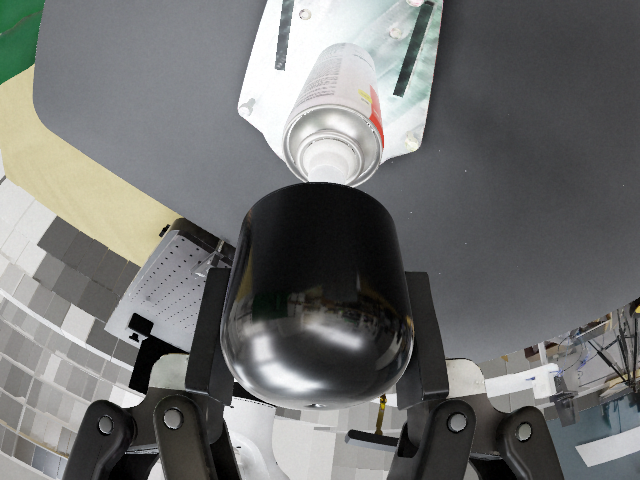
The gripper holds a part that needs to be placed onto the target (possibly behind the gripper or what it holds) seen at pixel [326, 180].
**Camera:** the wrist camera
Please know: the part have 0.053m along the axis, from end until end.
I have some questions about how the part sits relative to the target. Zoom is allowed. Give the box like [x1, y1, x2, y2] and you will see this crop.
[150, 100, 530, 480]
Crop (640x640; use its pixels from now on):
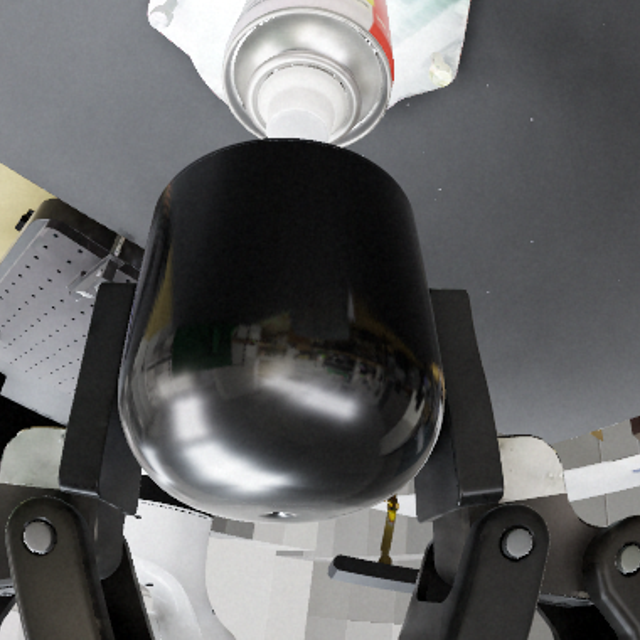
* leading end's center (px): (283, 243)
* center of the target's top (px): (297, 135)
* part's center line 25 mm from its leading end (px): (282, 353)
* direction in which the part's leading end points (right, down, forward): [0.01, -0.74, 0.67]
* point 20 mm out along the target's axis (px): (288, 189)
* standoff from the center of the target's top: 38 mm
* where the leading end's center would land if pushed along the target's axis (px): (301, 128)
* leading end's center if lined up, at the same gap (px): (279, 250)
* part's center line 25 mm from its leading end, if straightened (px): (266, 354)
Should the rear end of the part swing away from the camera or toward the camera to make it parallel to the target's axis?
away
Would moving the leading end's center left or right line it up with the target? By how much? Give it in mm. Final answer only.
left, 1 mm
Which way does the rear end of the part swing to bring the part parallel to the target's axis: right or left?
left
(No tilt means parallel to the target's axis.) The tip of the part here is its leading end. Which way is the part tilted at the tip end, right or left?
Left
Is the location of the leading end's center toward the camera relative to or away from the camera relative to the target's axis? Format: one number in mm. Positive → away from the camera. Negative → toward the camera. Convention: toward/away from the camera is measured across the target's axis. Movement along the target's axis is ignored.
-3
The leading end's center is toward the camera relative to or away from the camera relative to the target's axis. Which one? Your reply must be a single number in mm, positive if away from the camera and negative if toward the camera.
-3
